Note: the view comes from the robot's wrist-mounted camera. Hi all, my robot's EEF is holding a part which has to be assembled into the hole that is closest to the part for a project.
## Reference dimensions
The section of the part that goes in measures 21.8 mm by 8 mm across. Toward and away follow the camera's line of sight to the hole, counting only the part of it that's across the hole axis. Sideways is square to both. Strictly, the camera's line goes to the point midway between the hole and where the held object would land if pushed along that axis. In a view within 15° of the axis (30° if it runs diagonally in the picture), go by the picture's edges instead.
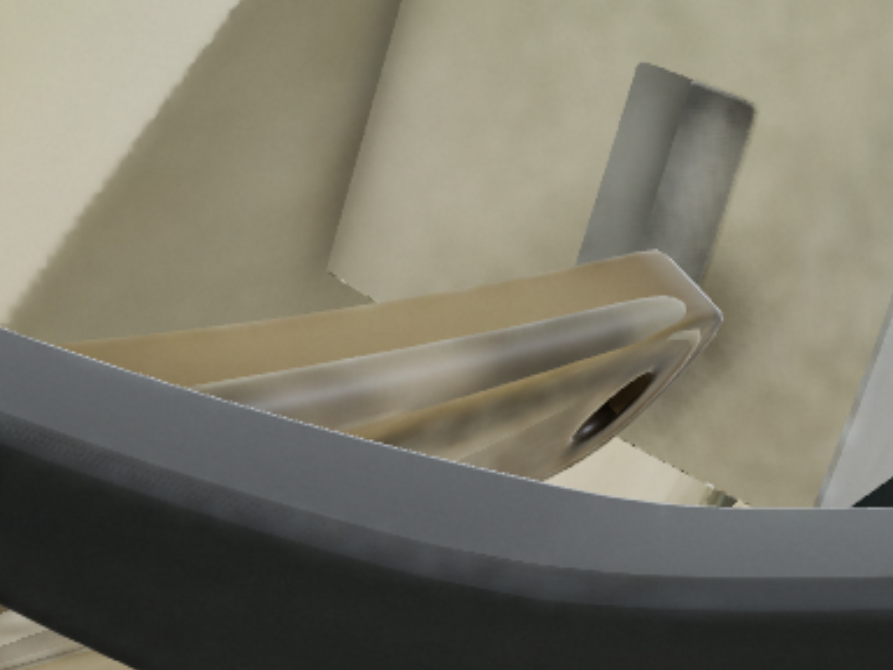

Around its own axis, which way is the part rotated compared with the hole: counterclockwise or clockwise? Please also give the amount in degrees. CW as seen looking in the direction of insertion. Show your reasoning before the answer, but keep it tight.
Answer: Across its leading end, its midline runs from [618, 323] to [674, 383]
Matched to the hole, that would run from [610, 336] to [683, 370]
So it's rolled about 23° clockwise
=> clockwise, 23 degrees
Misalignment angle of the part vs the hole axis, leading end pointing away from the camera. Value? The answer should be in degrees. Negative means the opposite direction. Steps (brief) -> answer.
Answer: If it were straight, the part would be seen about 32° from end-on
It's seen about 25° from end-on
Its back end leans 32 - 25 = 7° towards the camera, so its leading end points away from the camera
=> 7
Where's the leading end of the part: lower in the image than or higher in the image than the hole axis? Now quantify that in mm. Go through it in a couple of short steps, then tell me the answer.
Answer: Leading end at [646, 353], hole at [655, 215]
Gap along the axis ≈ 5.8 mm
Pushed straight in, it lands at [676, 344]
Its miss has a component of 130.5 px down in the image
Scale that way ≈ 10.33 px/mm
Offset = 130.5 / 10.33 = 12.6 mm
=> lower, 12.6 mm
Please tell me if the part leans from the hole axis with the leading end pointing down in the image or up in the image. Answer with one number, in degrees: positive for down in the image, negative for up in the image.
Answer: 1
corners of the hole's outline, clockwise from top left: [638, 58], [758, 103], [670, 371], [559, 315]
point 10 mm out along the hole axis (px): [599, 222]
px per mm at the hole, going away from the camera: 9.1
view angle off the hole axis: 30 degrees
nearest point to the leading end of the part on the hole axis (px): [624, 219]
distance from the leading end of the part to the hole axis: 12.7 mm
